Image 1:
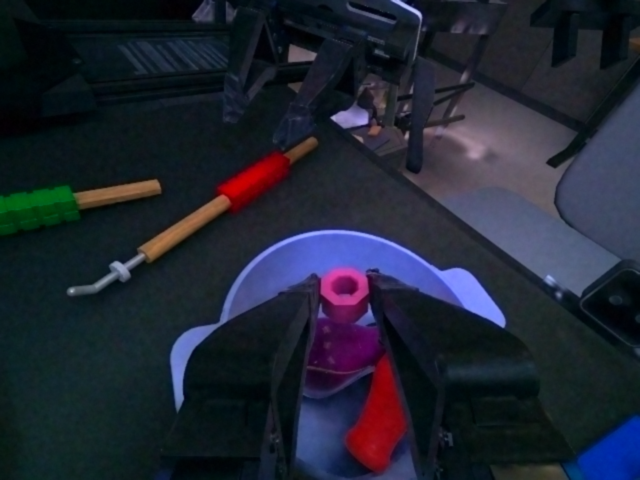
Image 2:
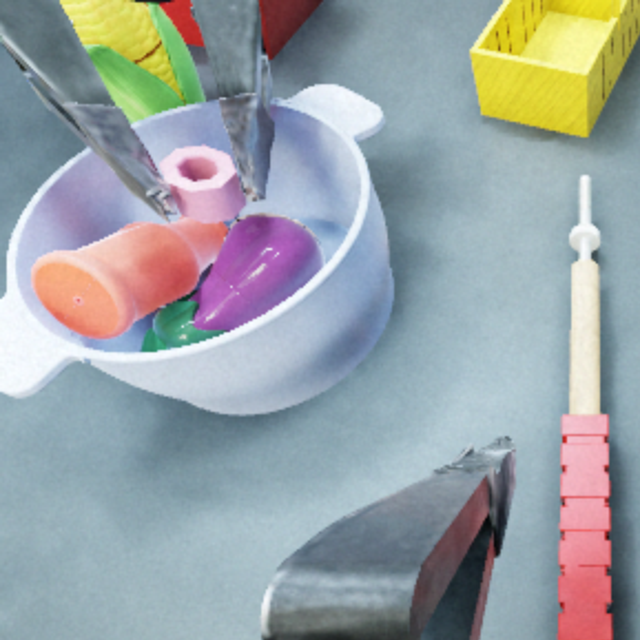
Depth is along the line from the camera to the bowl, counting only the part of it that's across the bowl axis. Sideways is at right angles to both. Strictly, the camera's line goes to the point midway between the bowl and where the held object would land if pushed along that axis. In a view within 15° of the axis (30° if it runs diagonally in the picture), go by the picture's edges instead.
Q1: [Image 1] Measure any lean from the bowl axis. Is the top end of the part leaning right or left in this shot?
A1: Left.
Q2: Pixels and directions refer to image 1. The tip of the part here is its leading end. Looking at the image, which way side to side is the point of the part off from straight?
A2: Right
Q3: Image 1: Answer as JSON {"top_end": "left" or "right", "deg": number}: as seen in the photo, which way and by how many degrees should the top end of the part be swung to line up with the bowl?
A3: {"top_end": "right", "deg": 15}
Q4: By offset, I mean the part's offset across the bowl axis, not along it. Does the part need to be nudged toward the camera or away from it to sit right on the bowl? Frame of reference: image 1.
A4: Toward it
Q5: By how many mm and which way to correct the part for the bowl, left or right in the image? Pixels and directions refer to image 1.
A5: 10 mm right
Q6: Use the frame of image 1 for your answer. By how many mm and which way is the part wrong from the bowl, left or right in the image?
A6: 10 mm left
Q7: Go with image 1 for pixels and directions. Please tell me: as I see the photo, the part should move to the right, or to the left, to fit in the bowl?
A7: To the right
